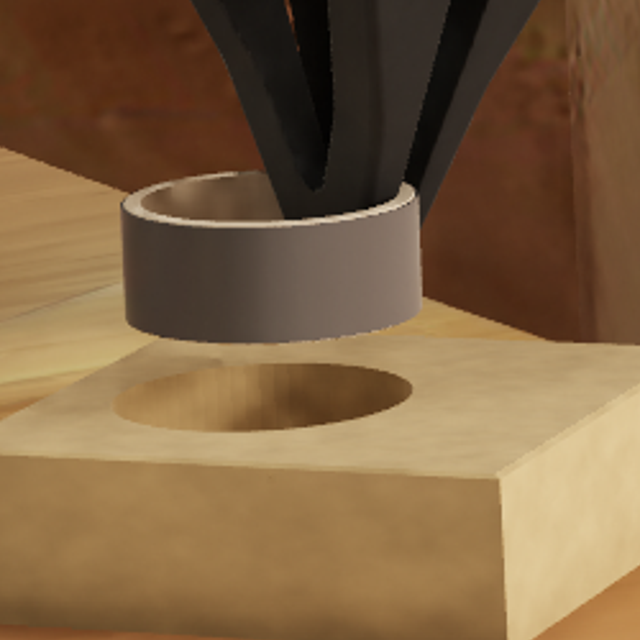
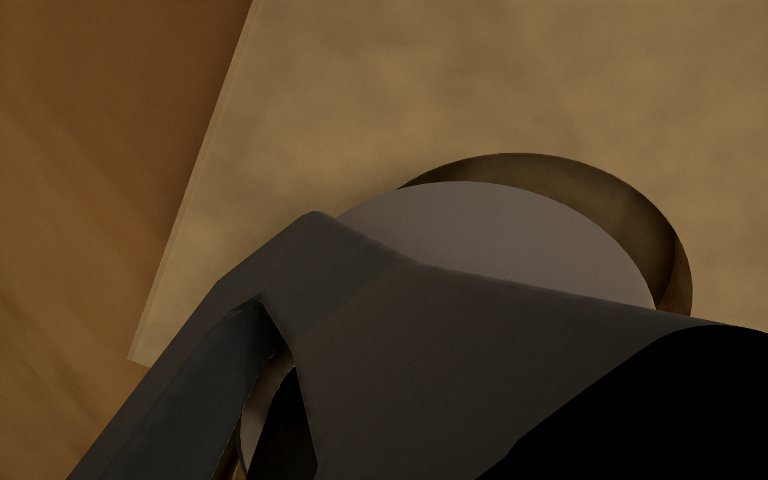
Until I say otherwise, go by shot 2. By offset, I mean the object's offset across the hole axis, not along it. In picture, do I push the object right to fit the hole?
Yes
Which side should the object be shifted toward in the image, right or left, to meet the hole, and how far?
Right, 6 mm
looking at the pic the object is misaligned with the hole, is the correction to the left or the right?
to the right
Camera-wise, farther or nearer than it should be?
Nearer
